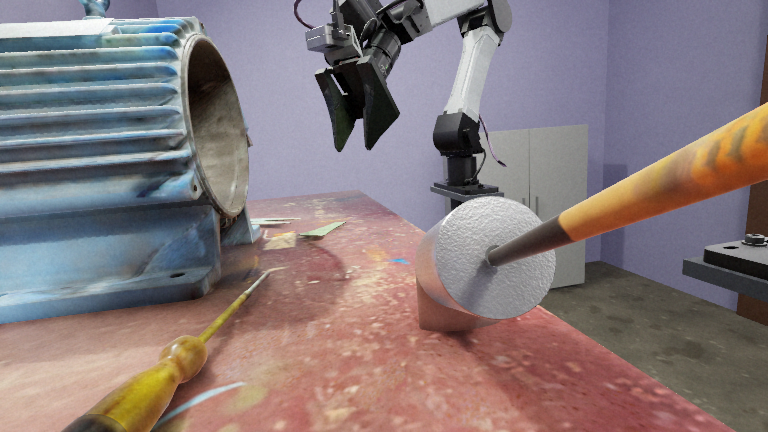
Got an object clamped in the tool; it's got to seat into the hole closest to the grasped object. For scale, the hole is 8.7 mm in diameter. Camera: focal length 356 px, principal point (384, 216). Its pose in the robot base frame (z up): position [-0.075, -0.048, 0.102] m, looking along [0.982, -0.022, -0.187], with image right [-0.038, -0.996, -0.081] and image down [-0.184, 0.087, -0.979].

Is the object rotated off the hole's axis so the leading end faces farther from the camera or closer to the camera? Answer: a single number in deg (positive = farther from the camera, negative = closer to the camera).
-3.9
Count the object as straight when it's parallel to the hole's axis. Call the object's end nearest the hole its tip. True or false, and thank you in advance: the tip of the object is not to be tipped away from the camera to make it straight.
False
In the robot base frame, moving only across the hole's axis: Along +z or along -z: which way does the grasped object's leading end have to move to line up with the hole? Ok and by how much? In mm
1.1 mm +z
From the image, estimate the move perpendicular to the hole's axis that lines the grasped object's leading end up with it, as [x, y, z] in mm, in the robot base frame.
[0.5, -1.3, 1.1]
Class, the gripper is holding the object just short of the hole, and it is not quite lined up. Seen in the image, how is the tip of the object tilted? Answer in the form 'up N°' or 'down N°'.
down 5.5°
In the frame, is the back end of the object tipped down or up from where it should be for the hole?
up
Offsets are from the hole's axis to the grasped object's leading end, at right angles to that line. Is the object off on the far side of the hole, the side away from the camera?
No
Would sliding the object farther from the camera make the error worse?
No
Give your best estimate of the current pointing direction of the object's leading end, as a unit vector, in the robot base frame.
[0.89, 0.10, -0.45]
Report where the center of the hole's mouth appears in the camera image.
(496, 255)
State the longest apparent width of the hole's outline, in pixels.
23
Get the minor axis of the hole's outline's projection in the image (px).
21
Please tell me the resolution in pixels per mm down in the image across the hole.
2.6
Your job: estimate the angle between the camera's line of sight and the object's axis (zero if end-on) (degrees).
24.7
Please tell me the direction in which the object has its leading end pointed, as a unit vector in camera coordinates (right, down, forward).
[-0.10, 0.28, 0.95]
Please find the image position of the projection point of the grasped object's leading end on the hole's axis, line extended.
(497, 255)
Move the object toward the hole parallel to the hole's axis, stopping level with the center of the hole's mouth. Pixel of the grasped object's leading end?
(493, 259)
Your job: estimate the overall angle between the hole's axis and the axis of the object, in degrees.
6.8
